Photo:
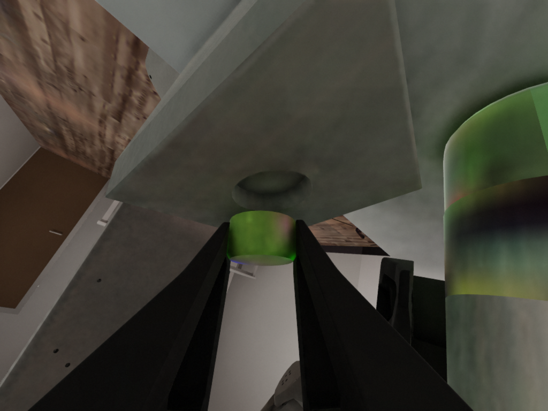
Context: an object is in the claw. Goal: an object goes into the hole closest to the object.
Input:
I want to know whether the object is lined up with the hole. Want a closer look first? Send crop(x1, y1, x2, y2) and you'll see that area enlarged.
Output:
crop(200, 100, 360, 260)
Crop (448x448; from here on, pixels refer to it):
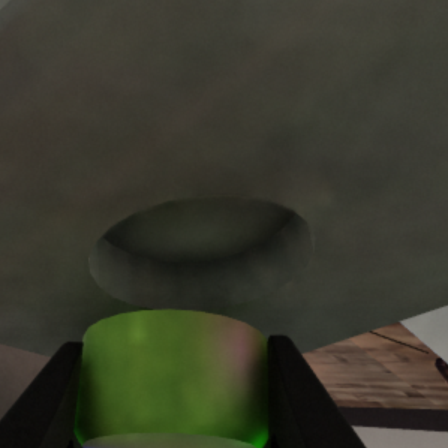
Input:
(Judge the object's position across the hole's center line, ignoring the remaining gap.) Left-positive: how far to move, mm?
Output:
-6 mm
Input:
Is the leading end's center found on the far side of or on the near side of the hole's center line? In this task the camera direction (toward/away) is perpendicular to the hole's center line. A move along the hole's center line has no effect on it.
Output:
far side
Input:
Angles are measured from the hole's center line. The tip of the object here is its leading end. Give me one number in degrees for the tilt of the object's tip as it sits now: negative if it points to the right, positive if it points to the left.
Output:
-7°
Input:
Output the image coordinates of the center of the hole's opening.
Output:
x=203, y=263
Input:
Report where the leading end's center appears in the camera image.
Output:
x=176, y=346
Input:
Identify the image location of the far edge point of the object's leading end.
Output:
x=181, y=373
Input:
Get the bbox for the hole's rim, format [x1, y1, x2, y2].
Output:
[88, 195, 315, 311]
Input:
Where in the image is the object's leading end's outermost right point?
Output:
x=268, y=347
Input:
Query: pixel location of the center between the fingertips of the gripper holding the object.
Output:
x=176, y=361
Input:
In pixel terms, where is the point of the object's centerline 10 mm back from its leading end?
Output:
x=173, y=405
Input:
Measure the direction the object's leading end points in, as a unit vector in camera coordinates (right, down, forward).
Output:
[0.02, -0.91, 0.42]
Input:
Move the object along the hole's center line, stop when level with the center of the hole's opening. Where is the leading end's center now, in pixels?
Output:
x=172, y=300
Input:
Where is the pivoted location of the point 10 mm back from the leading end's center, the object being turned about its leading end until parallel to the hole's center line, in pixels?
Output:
x=181, y=404
